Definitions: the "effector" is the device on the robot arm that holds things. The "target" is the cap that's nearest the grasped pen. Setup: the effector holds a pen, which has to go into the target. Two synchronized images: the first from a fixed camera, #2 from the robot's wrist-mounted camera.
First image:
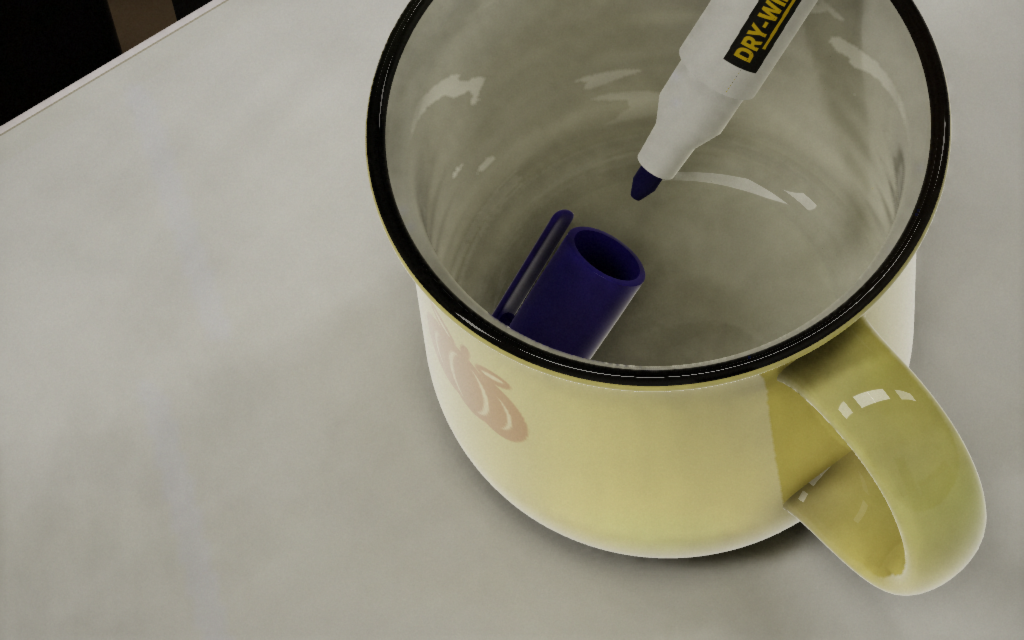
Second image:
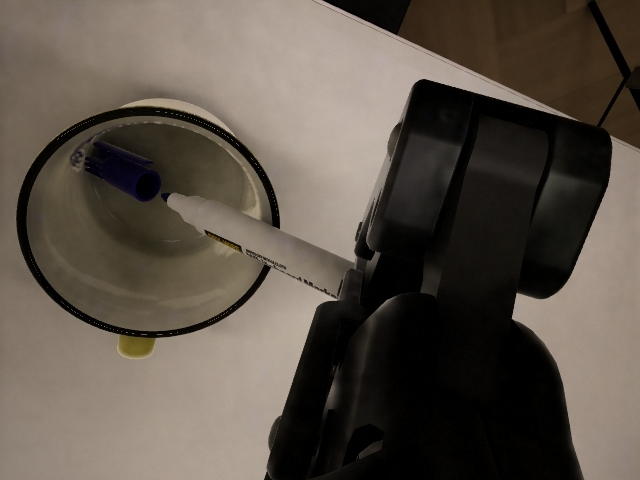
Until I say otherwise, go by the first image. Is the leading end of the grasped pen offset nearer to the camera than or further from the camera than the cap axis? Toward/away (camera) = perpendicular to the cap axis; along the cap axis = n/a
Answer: nearer
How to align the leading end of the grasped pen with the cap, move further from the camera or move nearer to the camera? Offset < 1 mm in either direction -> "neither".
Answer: further
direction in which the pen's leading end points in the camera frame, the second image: [-0.83, -0.36, 0.42]
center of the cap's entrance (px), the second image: [147, 186]
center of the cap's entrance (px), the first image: [607, 255]
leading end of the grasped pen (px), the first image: [634, 199]
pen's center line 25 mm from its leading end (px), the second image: [201, 213]
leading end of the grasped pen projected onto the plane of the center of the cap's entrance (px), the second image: [143, 185]
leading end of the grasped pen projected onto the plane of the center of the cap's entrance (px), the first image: [596, 255]
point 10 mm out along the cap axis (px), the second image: [162, 193]
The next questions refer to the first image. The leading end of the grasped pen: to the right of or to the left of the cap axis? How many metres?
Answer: 0.0015 m left
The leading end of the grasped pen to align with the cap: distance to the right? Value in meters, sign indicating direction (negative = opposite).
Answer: 0.0015
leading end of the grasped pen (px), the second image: [162, 194]
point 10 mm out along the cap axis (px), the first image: [635, 212]
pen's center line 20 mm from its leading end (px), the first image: [692, 110]
